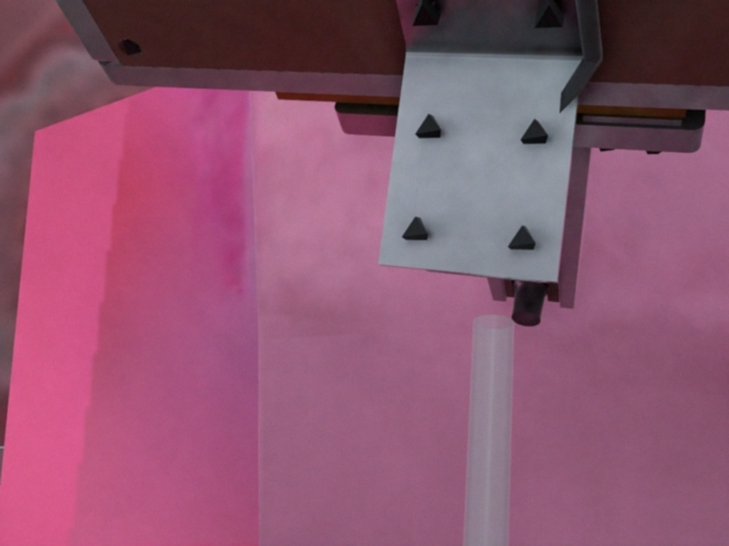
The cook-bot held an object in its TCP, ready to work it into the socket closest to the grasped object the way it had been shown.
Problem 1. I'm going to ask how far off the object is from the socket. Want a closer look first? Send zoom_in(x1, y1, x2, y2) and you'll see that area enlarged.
zoom_in(430, 230, 600, 400)
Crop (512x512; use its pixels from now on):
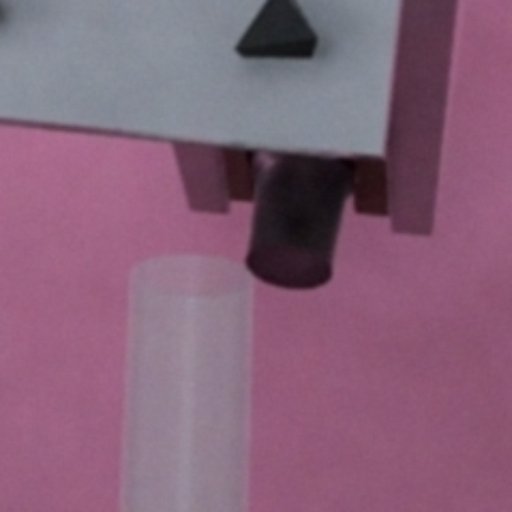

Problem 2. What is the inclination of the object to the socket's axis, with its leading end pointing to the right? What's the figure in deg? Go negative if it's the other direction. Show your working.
Leading end at (288, 267)
10 mm back along its center line: (305, 163)
If it were straight, that would be at (291, 152)
The difference has a component of 14.9 px to the right
At about 12.42 px/mm, that's 14.9 / 12.42 = 1.2 mm
Its tail end leans asin(1.2 / 10) = 7° that way, so its leading end points to the left
Answer: -7

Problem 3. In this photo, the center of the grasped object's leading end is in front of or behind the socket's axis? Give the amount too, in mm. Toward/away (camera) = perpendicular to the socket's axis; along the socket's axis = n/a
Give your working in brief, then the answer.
Leading end at (288, 267), socket at (191, 276)
Gap along the axis ≈ 3.5 mm
Pushed straight in, it lands at (288, 307)
Its miss has a component of 27.4 px away from the viewer
Scale that way ≈ 4.4 px/mm
Offset = 27.4 / 4.4 = 6.2 mm
Answer: 6.2 mm behind

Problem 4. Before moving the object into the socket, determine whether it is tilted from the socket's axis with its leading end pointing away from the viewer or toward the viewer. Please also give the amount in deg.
10° toward
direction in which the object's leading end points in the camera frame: [-0.23, 0.82, -0.52]
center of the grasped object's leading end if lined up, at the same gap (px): (192, 235)
